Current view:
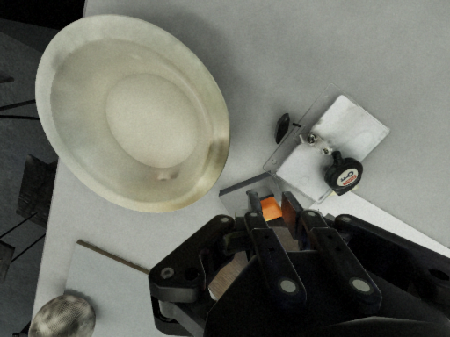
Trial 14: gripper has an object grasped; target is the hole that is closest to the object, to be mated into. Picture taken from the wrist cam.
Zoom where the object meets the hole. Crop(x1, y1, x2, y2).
crop(220, 160, 320, 260)
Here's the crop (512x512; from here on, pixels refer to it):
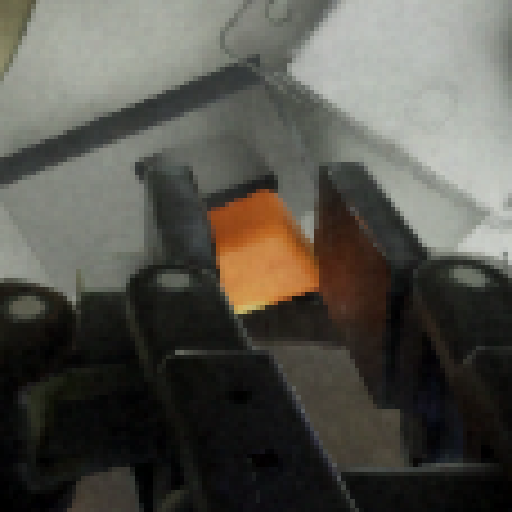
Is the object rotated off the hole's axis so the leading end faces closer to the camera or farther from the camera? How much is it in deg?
closer, 1°
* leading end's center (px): [239, 235]
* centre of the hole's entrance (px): [206, 177]
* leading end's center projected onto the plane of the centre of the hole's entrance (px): [232, 173]
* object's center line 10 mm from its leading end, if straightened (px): [243, 270]
